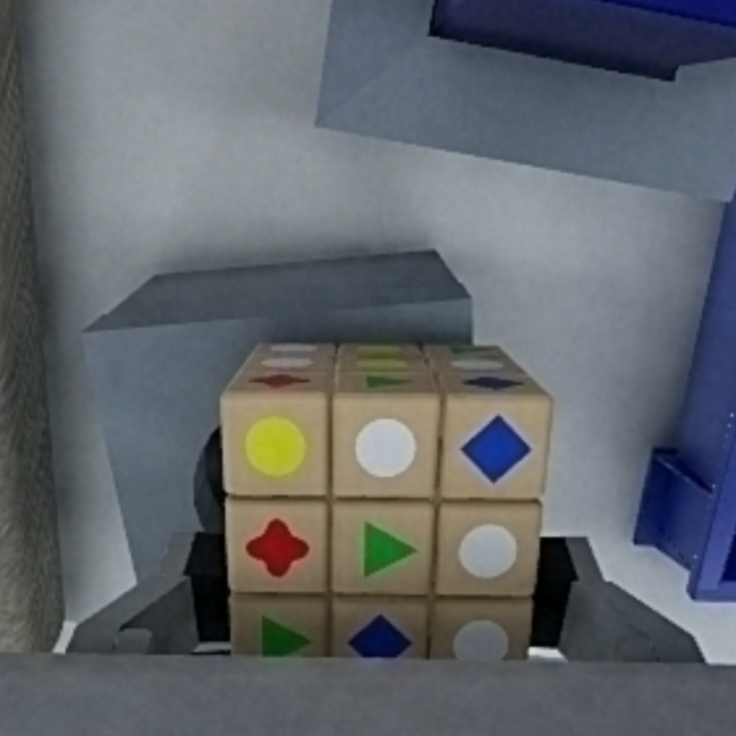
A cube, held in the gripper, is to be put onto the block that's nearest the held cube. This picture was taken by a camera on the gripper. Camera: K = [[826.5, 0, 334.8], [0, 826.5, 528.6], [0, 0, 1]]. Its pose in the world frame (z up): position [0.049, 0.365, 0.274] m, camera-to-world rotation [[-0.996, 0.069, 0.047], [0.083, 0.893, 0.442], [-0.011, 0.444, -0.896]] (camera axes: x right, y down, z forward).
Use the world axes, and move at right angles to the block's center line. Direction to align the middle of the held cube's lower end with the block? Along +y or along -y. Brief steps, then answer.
Move right ≈ -19.7 mm, along [-0.99, 0.11, 0.00]
Move farther from the camera ≈ 11.9 mm, along [0.11, 0.99, 0.00]
y: -19.7 × 0.11 + 11.9 × 0.99 = 9.6 mm
Answer: +y
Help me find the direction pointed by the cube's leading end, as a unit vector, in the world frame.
[0.00, 0.09, -1.00]
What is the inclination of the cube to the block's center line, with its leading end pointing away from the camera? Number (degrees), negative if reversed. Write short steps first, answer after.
Leading end at (375, 460)
50 mm back along its center line: (381, 535)
If it were straight, that would be at (383, 557)
The difference has a component of 21.8 px closer to the camera
At about 4.67 px/mm, that's 21.8 / 4.67 = 4.7 mm
Its tail end leans asin(4.7 / 50) = 5° that way, so its leading end points farther from the camera
Answer: 5
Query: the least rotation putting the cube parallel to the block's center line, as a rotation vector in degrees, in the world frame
[-5, 0, 0]
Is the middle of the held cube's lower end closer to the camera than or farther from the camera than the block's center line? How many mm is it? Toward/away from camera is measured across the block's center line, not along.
closer, 11.9 mm
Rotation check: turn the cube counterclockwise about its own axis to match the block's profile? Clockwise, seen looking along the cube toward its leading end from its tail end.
yes
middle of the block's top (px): (295, 495)
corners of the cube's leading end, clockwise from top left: (256, 342), (500, 344), (483, 568), (262, 565)
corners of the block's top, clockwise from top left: (79, 330), (474, 298), (477, 634), (151, 655)
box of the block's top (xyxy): [79, 298, 477, 655]
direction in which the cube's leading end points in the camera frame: [0.02, -0.36, 0.93]
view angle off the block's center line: 24°
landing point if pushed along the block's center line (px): (374, 454)
